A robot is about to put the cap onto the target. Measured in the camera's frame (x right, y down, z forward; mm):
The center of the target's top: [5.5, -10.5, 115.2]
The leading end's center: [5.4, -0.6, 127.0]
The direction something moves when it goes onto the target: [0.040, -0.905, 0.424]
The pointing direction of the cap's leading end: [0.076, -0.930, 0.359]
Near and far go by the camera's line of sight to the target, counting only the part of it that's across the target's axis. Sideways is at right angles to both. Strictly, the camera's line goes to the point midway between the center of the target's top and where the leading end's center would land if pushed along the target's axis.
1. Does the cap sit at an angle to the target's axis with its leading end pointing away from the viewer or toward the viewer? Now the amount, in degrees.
Toward, 4°
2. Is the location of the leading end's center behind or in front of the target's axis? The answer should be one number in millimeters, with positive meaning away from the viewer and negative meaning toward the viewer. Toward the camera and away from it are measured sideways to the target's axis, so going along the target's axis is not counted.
14.9
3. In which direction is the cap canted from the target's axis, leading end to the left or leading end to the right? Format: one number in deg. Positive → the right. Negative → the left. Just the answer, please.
2
